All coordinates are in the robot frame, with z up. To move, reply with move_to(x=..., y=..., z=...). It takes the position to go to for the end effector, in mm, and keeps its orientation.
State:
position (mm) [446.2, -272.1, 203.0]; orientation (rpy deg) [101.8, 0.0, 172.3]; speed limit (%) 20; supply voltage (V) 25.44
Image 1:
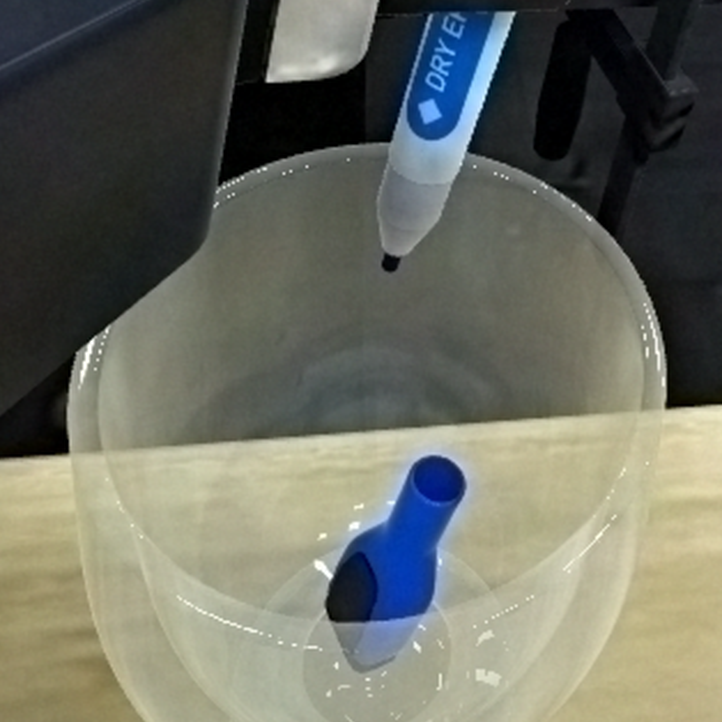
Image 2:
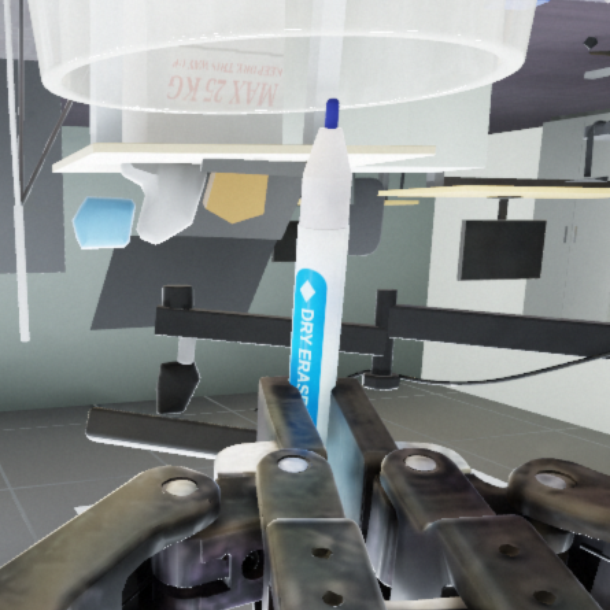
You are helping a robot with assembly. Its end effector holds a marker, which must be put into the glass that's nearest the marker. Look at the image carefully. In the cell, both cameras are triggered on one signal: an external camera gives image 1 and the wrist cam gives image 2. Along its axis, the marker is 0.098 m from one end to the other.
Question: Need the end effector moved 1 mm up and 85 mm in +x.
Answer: move_to(x=531.2, y=-272.1, z=204.0)
